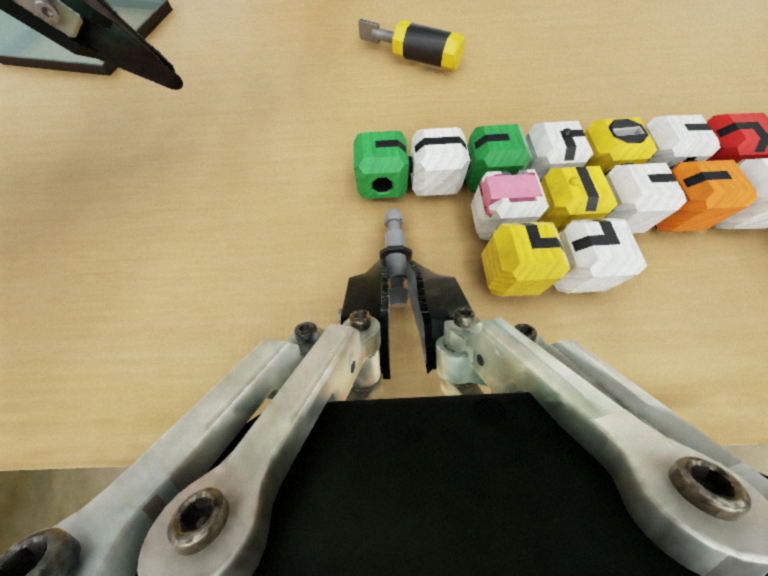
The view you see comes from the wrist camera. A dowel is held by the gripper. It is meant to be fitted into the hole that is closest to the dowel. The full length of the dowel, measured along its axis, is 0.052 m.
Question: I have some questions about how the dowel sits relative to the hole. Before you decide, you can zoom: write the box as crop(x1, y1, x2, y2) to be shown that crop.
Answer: crop(320, 140, 450, 270)
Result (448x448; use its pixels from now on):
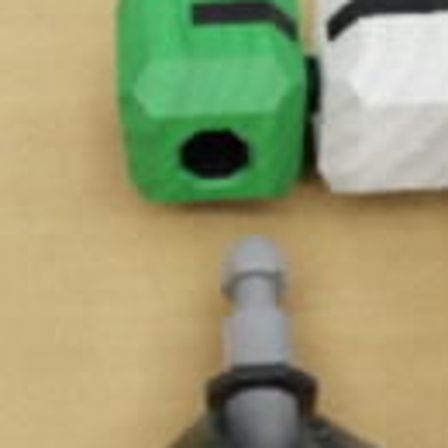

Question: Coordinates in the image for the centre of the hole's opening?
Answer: [214, 158]

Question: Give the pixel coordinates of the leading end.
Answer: [252, 250]

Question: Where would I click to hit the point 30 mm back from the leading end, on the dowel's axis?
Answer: [262, 423]

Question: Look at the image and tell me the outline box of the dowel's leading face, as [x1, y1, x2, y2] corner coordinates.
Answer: [224, 232, 280, 267]

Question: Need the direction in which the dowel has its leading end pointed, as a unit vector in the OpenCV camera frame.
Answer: [-0.03, -0.93, 0.38]

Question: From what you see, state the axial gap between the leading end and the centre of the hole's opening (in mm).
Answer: 16 mm

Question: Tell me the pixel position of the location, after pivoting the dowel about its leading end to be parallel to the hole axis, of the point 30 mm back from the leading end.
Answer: [264, 424]

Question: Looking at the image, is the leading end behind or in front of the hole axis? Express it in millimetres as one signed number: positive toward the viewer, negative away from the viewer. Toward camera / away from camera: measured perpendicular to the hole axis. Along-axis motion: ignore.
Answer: -3

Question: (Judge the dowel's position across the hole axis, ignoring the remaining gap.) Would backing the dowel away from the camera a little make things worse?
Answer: Yes

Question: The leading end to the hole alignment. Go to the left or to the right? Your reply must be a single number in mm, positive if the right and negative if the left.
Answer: -5

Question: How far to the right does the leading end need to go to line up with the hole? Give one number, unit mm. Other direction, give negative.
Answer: -5
